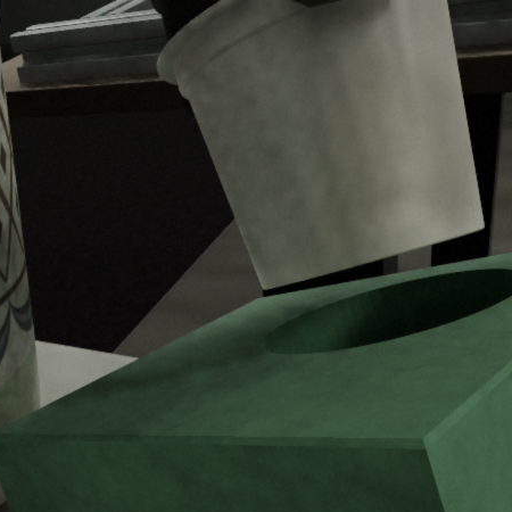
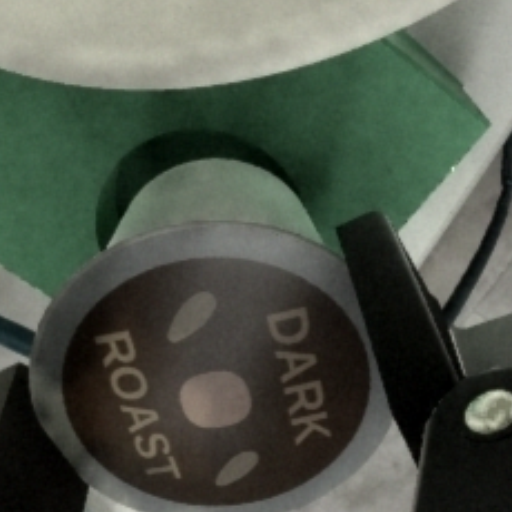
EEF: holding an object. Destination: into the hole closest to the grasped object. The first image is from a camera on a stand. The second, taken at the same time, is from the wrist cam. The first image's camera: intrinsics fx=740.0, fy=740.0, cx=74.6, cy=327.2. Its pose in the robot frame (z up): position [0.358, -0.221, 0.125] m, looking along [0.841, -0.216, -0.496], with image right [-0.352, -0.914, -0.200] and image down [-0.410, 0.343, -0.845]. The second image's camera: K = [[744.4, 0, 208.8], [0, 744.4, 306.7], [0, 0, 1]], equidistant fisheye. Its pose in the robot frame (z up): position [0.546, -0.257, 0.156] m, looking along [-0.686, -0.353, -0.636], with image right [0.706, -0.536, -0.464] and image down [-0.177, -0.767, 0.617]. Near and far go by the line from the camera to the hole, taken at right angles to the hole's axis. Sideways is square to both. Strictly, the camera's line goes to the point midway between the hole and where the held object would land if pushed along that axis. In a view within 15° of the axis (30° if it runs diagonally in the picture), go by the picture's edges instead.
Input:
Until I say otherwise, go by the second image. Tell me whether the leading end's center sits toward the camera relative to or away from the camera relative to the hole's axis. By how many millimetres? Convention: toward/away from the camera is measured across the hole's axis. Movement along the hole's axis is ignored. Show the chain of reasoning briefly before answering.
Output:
The second image: leading end at (215, 251), hole at (199, 233)
The first image: leading end at (367, 260), hole at (384, 309)
Let g be the gap along the axis, d the offset away from the second image's camera, and s the offset to the right in the second image
s ≈ 4.1 mm
In the second image it looks 2.2 mm out along the axis: 0.43 g + 0.9 d - 0.03 s = 2.2
In the first image it looks 9.0 mm out along the axis: 0.98 g - 0.05 d + 0.2 s = 9.0
Solving: g = 8.3 mm, d = -1.4 mm
Answer: 1.4 mm toward
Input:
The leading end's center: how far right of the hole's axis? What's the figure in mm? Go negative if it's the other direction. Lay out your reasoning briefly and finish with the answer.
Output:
Leading end at (215, 251), hole at (199, 233)
Gap along the axis ≈ 8.3 mm
Pushed straight in, it lands at (221, 233)
Its miss has a component of 20.8 px right
Scale that way ≈ 5.08 px/mm
Offset = 20.8 / 5.08 = 4.1 mm
Answer: +4.1
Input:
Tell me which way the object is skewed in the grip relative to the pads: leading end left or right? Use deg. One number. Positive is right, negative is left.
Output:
-1
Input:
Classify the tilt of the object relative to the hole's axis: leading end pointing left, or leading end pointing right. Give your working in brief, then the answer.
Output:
Leading end at (215, 251)
30 mm back along its center line: (215, 339)
If it were straight, that would be at (190, 335)
The difference has a component of 24.2 px right
At about 6.6 px/mm, that's 24.2 / 6.6 = 3.7 mm
Its rear end leans asin(3.7 / 30) = 7° that way, so its leading end points left
Answer: Left
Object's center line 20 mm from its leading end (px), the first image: (336, 150)
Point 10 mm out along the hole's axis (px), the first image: (367, 254)
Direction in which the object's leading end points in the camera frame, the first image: [0.28, 0.96, 0.00]
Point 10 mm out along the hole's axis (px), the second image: (191, 254)
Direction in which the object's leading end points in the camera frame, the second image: [0.01, -0.51, 0.86]
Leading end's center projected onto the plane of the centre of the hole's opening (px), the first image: (381, 305)
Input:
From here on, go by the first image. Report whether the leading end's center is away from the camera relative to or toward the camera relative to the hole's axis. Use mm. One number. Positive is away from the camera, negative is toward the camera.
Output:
+4.3
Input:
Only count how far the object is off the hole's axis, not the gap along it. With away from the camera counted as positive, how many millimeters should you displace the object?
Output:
-4.3 mm
